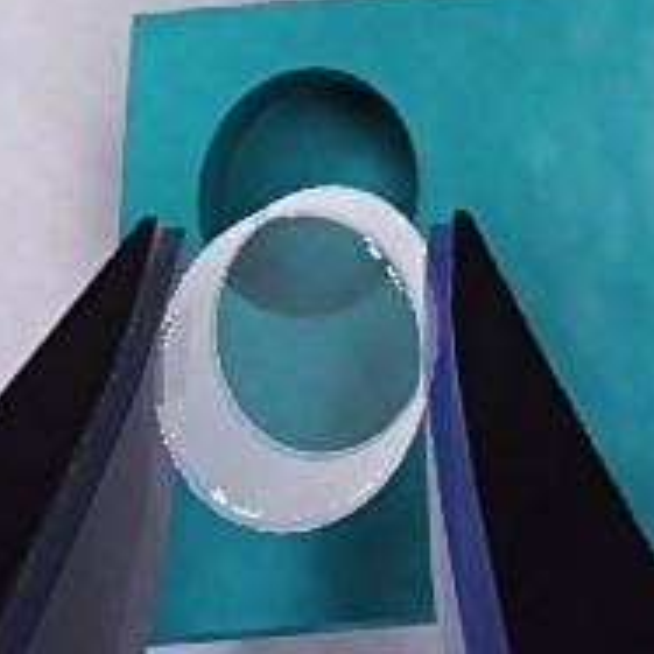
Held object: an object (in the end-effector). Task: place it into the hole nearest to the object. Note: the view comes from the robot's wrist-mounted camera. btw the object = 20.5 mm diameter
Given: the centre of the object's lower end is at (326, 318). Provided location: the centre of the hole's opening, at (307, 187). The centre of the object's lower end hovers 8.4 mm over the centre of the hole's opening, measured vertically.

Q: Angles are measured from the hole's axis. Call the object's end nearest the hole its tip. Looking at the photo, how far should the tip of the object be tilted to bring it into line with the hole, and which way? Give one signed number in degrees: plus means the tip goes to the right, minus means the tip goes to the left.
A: 4°
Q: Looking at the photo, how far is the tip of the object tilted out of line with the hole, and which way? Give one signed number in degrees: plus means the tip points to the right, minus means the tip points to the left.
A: -4°
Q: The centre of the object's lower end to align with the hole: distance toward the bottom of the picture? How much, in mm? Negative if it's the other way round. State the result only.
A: -11
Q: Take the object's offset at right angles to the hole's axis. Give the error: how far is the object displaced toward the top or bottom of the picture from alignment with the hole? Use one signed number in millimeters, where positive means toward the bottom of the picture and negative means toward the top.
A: +11 mm
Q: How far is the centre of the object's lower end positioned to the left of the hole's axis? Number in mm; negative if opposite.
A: -4
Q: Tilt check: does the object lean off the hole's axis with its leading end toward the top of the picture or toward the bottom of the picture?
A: Up
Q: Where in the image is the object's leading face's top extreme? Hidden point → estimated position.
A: (331, 186)
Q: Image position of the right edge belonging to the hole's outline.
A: (418, 186)
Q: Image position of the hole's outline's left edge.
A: (197, 187)
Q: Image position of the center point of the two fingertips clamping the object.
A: (312, 270)
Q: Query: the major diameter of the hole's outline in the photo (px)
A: 253
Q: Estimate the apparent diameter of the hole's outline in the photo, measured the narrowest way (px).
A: 218
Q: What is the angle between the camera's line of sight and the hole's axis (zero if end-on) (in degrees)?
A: 11
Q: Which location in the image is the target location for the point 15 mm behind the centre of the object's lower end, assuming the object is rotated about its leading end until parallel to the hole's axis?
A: (294, 321)
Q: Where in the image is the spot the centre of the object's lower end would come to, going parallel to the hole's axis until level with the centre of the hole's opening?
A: (341, 317)
